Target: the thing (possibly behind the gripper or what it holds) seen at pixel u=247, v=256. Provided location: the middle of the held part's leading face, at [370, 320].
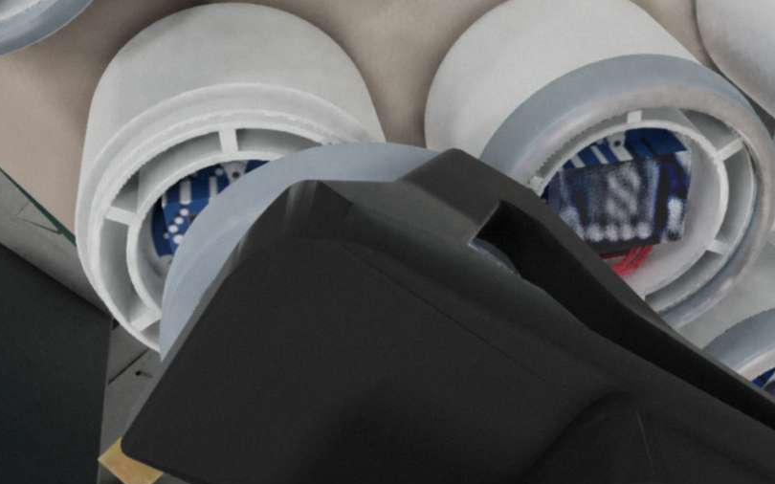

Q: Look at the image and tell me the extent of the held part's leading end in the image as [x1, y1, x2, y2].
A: [166, 140, 571, 467]

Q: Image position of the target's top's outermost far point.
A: [272, 368]

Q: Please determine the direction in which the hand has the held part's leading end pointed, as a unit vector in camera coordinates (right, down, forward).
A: [-0.02, -0.50, 0.86]

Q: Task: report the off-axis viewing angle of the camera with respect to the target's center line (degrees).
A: 34 degrees

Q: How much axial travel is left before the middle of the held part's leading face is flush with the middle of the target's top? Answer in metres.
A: 0.029 m

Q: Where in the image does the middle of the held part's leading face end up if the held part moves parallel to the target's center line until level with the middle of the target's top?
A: [342, 218]

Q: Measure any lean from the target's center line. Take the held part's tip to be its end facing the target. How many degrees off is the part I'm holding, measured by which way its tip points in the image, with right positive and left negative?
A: 11°

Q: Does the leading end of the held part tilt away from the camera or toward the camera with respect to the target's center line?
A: Away

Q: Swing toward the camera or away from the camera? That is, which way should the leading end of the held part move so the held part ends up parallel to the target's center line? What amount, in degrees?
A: Toward, 2 degrees

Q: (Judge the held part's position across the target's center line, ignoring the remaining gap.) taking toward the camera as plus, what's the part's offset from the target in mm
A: +4 mm
